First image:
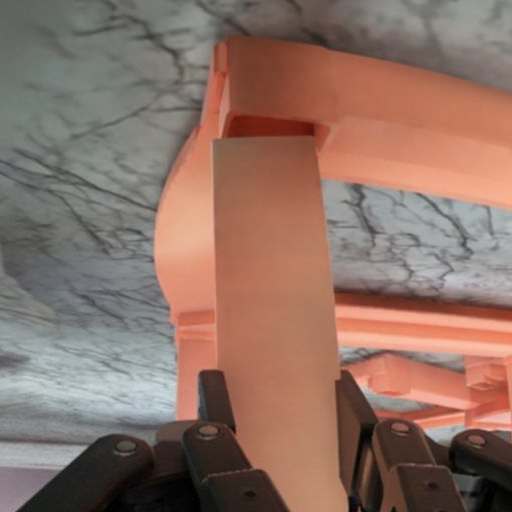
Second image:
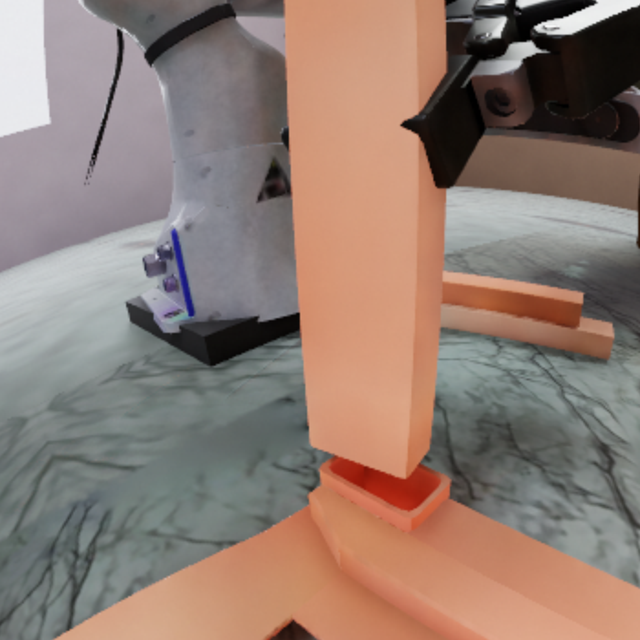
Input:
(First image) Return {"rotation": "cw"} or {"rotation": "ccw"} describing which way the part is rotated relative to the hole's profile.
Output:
{"rotation": "ccw"}
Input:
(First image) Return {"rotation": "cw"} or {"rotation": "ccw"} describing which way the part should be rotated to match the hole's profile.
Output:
{"rotation": "cw"}
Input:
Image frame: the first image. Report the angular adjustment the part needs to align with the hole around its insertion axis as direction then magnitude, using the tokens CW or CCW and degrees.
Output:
CW 11
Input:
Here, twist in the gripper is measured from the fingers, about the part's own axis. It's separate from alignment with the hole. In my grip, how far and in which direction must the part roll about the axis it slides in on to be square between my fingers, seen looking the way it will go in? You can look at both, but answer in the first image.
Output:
8° clockwise
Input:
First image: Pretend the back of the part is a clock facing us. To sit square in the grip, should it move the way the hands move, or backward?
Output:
It should move the way the hands move, 8°.
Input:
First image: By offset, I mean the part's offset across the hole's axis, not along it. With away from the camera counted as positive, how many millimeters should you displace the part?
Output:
1.5 mm
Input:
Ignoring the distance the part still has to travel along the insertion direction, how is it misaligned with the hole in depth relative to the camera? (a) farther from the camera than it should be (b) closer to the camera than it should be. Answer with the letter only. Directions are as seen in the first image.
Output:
b
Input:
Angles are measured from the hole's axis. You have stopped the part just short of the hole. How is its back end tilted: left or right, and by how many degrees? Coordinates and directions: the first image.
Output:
Right, 2°
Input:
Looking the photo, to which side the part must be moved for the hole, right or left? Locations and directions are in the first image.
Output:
Right
